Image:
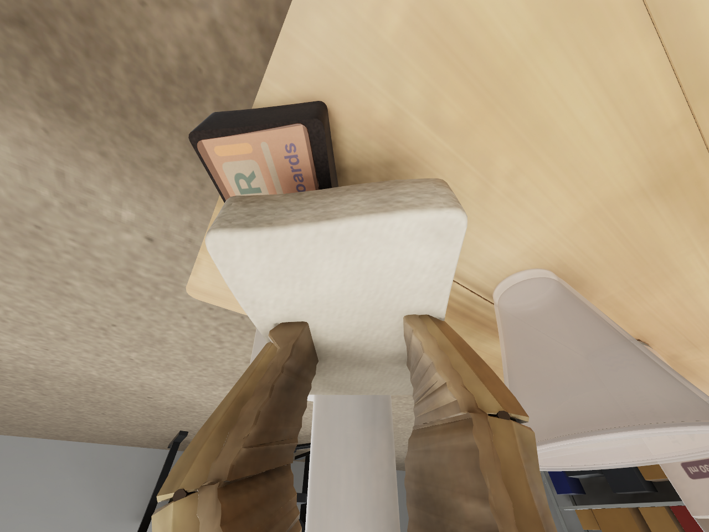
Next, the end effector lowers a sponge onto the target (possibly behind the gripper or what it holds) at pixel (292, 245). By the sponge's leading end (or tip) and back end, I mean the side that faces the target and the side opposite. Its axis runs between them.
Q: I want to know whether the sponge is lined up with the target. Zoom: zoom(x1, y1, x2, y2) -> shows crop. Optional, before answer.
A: zoom(100, 10, 540, 450)
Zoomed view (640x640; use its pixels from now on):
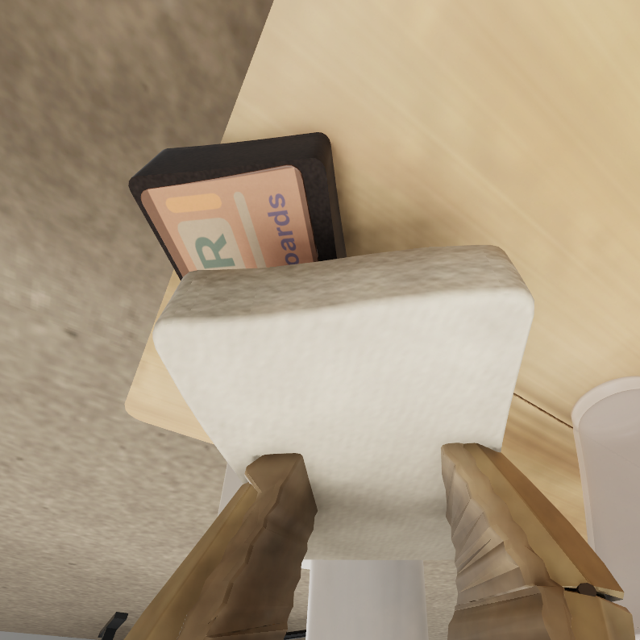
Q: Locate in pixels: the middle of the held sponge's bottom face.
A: [366, 426]
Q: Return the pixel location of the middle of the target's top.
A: [280, 342]
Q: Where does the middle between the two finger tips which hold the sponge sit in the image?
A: [368, 435]
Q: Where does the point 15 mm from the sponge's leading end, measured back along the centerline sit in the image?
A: [367, 466]
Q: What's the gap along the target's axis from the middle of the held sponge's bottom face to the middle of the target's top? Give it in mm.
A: 44.0 mm
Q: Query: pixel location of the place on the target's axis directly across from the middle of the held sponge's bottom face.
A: [259, 432]
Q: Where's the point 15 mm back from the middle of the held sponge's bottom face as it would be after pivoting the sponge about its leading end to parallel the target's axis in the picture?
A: [366, 468]
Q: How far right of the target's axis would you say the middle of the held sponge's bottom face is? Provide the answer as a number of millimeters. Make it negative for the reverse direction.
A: 33.5
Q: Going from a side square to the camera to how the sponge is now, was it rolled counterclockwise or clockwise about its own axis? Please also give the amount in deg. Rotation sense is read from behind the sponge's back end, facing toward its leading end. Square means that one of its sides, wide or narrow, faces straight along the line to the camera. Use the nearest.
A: 6 degrees counterclockwise
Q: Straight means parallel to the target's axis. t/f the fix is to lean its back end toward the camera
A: false
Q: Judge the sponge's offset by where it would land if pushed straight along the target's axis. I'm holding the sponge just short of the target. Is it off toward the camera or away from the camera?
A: It's off toward the camera.
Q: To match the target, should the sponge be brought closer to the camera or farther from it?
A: Farther
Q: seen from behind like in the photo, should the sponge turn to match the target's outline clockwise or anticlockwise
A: clockwise
